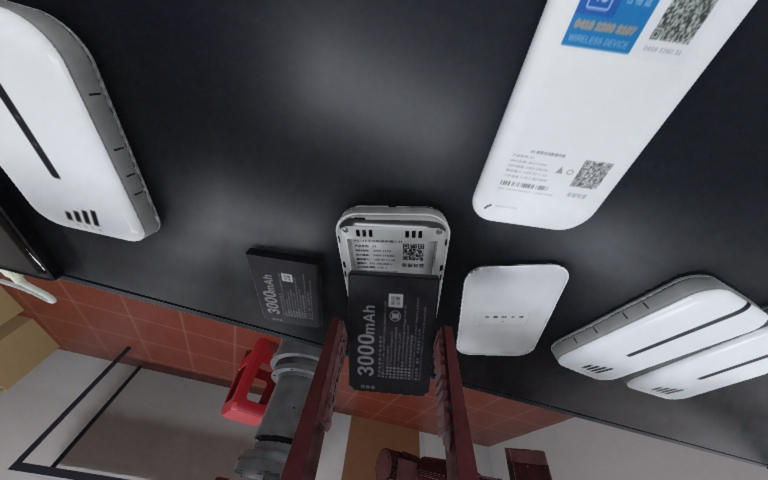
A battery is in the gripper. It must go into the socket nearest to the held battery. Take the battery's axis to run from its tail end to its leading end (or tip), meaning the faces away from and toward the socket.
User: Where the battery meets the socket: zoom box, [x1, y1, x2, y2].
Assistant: [270, 180, 490, 400]
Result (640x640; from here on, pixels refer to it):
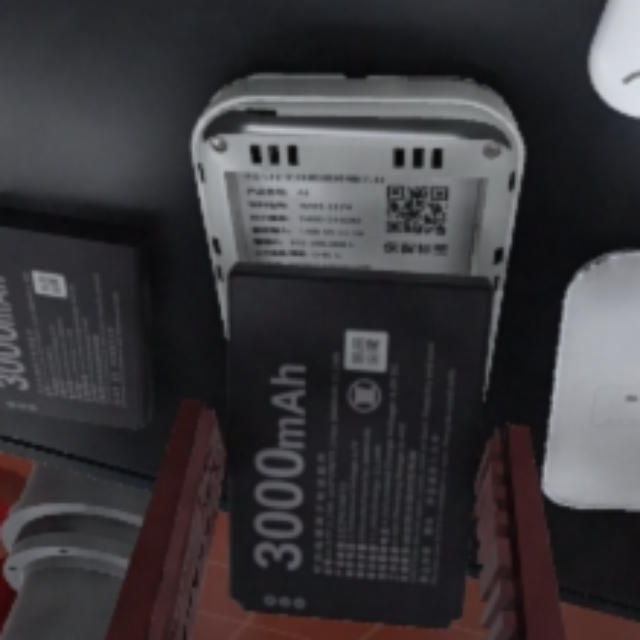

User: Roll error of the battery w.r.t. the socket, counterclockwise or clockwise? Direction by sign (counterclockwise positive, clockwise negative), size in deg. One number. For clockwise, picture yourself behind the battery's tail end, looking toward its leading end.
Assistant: -2

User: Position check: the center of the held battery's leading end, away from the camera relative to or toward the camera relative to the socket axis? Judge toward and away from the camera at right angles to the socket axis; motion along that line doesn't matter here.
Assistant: away

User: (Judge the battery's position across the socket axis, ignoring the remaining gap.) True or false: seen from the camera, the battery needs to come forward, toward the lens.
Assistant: True

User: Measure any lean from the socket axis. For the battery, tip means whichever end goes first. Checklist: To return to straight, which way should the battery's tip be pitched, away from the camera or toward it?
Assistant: The tip should be pitched 23° toward the camera.

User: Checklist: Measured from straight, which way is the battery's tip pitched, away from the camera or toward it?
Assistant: The tip is pitched 23° away from the camera.
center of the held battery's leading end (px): (352, 442)
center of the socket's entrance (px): (356, 313)
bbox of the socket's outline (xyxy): [221, 168, 490, 422]
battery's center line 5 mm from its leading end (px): (351, 458)
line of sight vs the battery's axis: 35 degrees
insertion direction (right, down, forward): [0.08, -0.61, 0.79]
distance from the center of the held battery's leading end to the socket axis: 11.2 mm
